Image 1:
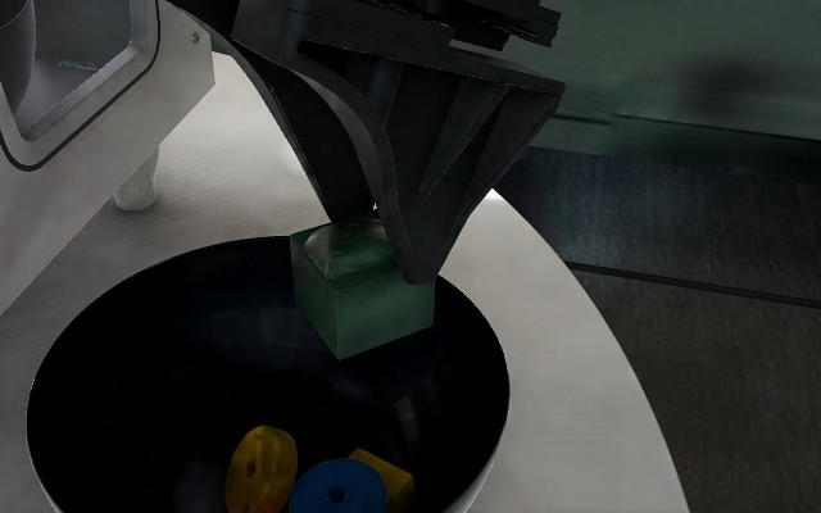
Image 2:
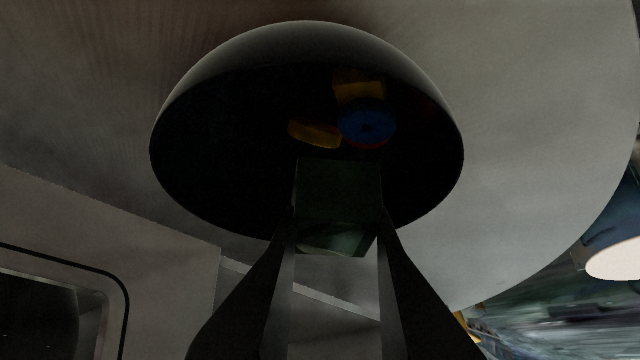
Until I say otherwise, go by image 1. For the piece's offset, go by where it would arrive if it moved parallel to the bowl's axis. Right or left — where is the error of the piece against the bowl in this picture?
Right

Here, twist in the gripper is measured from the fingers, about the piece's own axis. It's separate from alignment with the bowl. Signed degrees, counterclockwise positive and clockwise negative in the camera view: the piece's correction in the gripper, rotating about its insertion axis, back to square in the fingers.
10°

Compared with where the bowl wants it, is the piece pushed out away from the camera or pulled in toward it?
Pushed out

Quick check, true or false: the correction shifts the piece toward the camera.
True
